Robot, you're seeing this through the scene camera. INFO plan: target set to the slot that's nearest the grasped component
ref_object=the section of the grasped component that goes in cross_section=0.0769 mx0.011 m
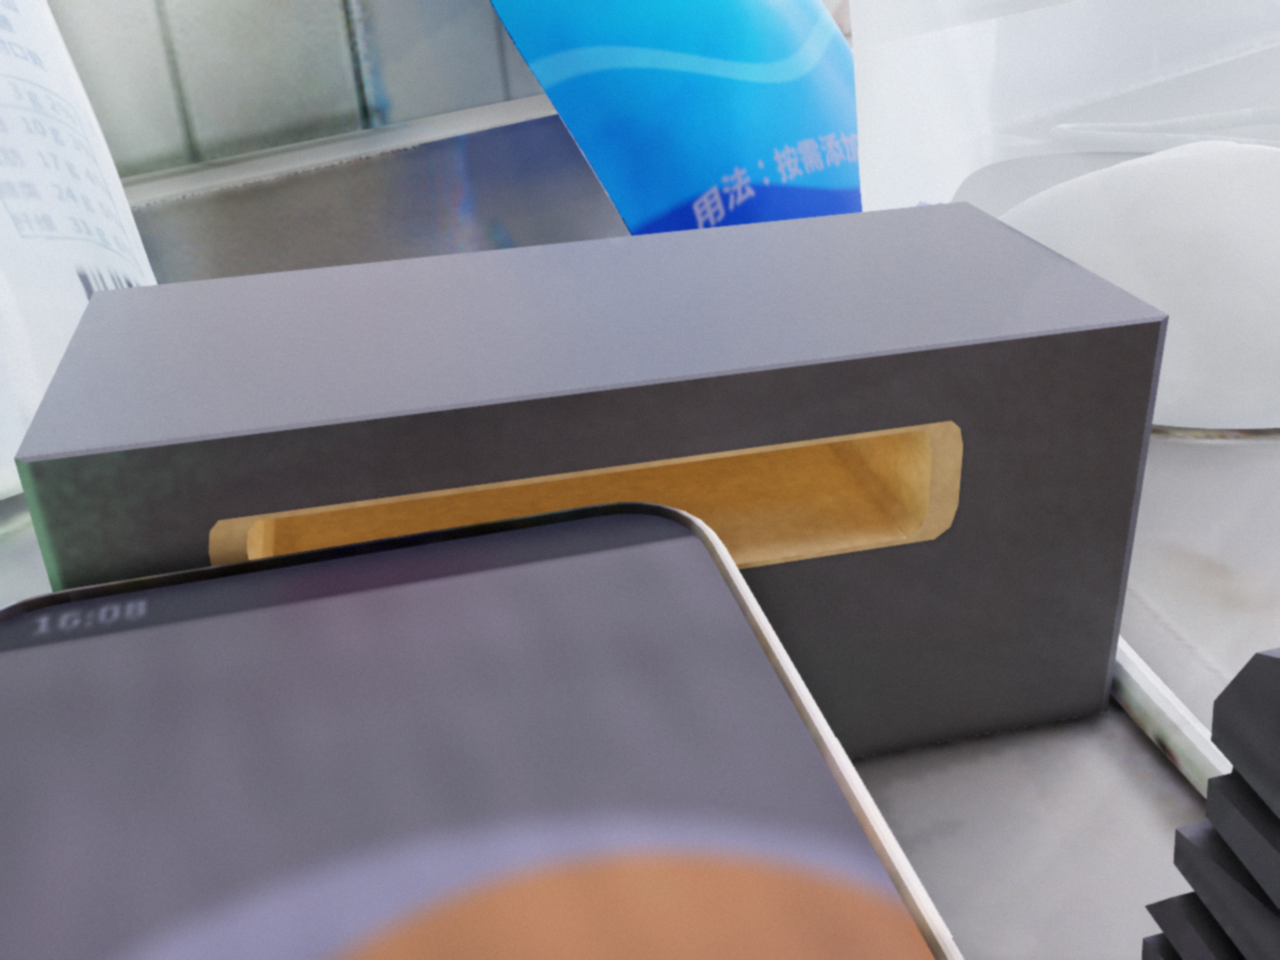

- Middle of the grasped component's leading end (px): (349, 577)
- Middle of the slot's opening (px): (608, 529)
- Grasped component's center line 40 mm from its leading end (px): (386, 860)
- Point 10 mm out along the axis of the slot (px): (626, 572)
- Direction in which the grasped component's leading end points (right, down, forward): [-0.26, -0.51, 0.82]
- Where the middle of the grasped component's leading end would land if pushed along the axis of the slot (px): (347, 540)
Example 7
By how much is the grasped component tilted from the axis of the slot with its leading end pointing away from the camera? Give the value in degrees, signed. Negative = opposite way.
-5
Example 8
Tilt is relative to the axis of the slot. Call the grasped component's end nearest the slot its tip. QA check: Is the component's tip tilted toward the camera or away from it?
The tip is tilted 5° toward the camera.
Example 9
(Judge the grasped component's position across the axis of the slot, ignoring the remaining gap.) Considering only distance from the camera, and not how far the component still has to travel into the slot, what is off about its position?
It is too close to the camera
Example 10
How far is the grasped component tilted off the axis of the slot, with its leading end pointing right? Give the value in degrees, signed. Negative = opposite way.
-2
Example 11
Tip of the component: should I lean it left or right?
Right.
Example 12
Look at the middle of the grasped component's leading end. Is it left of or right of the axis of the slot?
Left
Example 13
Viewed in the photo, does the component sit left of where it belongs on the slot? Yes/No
Yes
